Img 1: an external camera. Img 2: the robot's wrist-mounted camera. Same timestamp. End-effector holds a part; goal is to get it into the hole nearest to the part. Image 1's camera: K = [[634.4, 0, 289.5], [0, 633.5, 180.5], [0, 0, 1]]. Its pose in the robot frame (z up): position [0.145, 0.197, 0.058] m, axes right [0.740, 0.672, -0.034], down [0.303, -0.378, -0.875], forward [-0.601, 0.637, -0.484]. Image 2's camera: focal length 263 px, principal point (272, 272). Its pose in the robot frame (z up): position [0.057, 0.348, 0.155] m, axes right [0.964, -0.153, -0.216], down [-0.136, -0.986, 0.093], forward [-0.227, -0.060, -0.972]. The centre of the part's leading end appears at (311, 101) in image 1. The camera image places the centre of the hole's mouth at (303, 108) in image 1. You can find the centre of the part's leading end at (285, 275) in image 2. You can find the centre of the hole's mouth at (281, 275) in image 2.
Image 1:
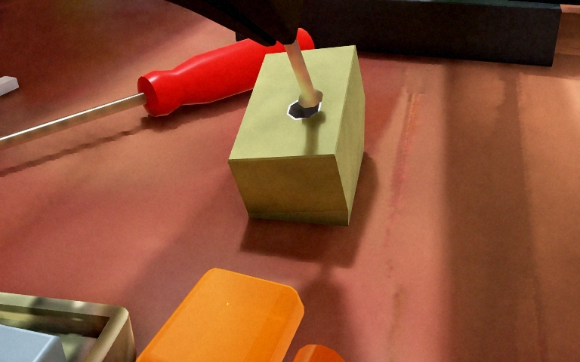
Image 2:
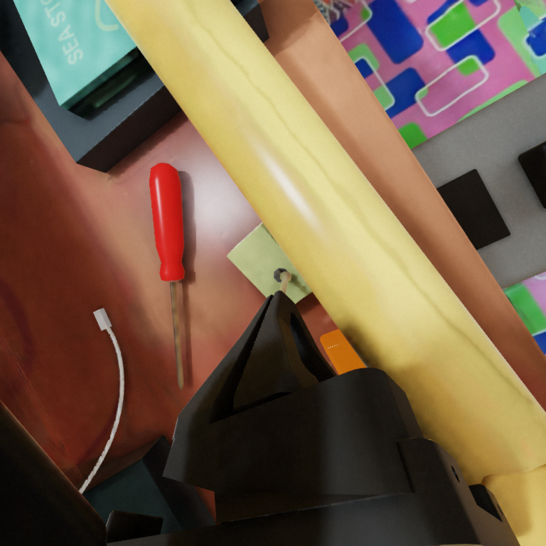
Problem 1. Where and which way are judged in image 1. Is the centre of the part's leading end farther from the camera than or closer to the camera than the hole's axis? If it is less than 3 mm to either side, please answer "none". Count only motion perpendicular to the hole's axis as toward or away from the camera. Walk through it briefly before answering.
Image 1: leading end at (311, 101), hole at (303, 108)
Image 2: leading end at (285, 275), hole at (281, 275)
Let g be the gap along the axis, d the offset away from image 1's camera, and s the offset to the right in image 1
s ≈ 2.8 mm
In image 1 it looks 1.5 mm out along the axis: 0.81 g + 0.59 d - 0.01 s = 1.5
In image 2 it looks 2.9 mm across the axis (right is positive): -0.96 d + 0.28 s = 2.9
Solving: g = 3.5 mm, d = -2.2 mm
Final answer: none
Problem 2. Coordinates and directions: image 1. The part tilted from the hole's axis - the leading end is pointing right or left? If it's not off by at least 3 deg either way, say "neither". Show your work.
Leading end at (311, 101)
20 mm back along its center line: (292, 48)
If it were straight, that would be at (297, 45)
The difference has a component of 5.4 px left
At about 3.51 px/mm, that's 5.4 / 3.51 = 1.5 mm
Its tail end leans asin(1.5 / 20) = 4° that way, so its leading end points right
Final answer: Right
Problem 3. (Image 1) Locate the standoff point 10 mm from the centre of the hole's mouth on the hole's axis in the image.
(297, 82)
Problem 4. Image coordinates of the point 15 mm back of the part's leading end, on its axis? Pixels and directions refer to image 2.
(283, 287)
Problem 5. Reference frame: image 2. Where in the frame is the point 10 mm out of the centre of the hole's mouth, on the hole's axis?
(279, 281)
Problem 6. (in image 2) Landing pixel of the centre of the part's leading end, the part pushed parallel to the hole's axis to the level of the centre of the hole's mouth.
(286, 273)
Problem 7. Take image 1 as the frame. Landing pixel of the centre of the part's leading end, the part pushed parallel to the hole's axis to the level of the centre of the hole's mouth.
(313, 110)
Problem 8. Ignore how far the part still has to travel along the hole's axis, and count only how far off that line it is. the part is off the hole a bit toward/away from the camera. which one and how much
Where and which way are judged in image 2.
toward, 2.0 mm
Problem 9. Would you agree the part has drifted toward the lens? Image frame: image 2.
Yes
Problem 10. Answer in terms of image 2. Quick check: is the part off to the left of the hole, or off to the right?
It's off to the right.
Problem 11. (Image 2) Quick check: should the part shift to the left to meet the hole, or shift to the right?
It should shift to the left.
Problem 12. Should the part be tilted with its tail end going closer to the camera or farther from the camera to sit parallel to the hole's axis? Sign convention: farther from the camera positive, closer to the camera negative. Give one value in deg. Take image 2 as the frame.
-5
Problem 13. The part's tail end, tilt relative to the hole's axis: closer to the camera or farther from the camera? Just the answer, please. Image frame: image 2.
Farther
